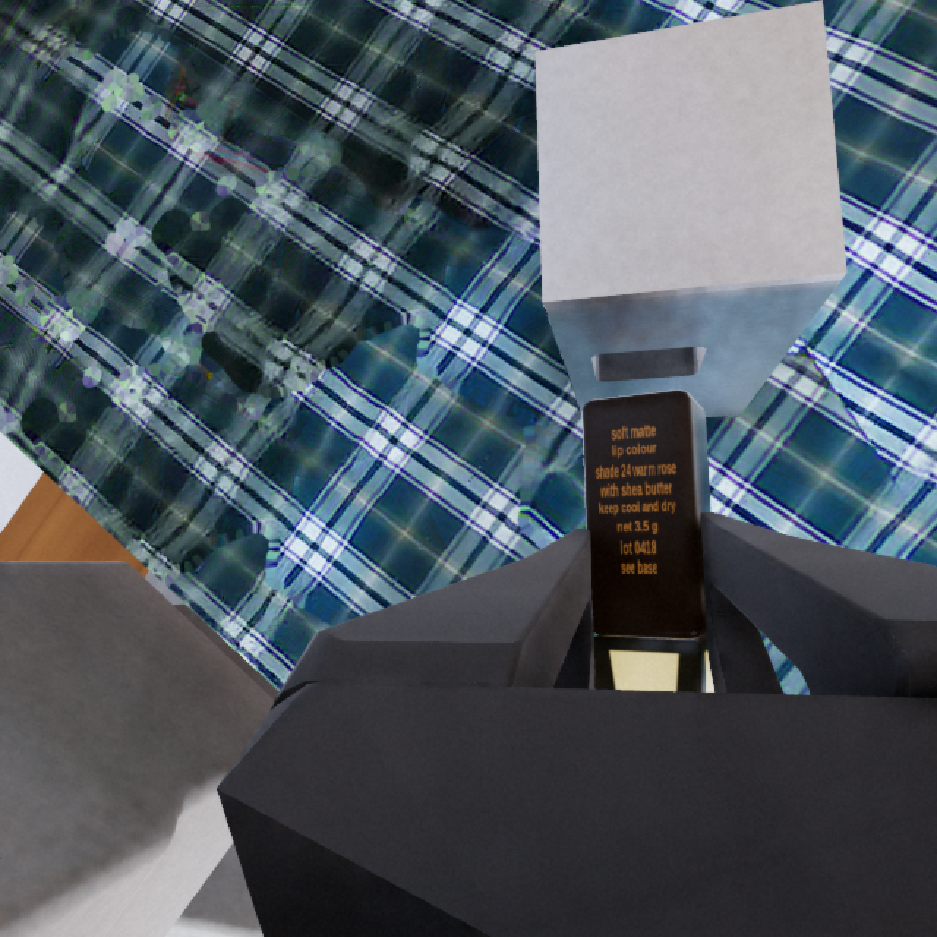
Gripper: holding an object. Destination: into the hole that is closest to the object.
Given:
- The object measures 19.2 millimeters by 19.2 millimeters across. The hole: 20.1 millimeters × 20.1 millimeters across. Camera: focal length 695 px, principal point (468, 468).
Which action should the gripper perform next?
Twist the object 14 degrees clockwise, as seen from its back end. Move the object 0.8 mm right and 3.6 mm farther from the camera. Then push it straight in.
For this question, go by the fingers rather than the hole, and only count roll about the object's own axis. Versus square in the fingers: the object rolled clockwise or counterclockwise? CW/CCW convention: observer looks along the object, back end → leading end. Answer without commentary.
counterclockwise
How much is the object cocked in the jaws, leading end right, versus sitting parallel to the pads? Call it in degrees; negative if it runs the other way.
0
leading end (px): (644, 402)
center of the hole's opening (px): (647, 365)
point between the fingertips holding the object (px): (644, 554)
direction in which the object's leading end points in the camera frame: [-0.02, -0.99, 0.11]
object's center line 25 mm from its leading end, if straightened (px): (650, 537)
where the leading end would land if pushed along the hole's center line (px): (642, 360)
